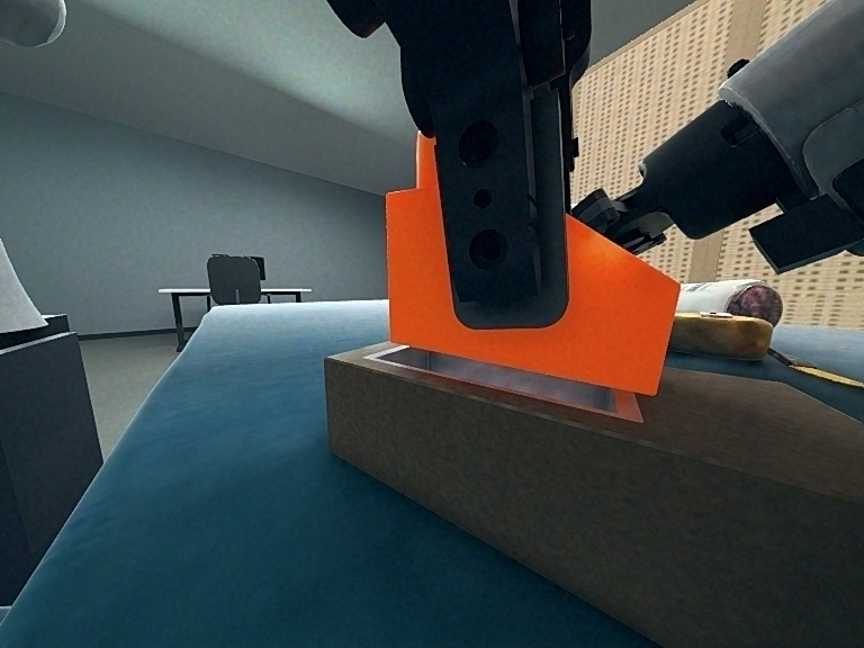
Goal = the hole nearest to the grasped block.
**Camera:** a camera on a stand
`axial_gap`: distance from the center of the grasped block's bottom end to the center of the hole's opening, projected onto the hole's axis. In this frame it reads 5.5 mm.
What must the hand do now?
Swing the grasped block's rear end 4.3° further from the camera, pivoting on its lower end. Roll it 2.9° clockwise, as seen from its rear end. Shift the grasped block 5.4 mm to the left and 0.8 mm further from the camera. Then slide it straight in.
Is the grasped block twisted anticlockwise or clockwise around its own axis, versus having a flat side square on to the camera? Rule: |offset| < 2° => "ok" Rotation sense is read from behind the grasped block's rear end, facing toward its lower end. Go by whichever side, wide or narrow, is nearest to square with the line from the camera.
Clockwise
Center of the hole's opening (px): (485, 363)
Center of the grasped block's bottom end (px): (505, 347)
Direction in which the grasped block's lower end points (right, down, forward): [-0.01, 0.97, 0.23]
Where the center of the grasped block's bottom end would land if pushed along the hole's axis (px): (504, 365)
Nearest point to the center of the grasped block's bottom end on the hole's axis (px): (486, 345)
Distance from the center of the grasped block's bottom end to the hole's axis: 5.4 mm
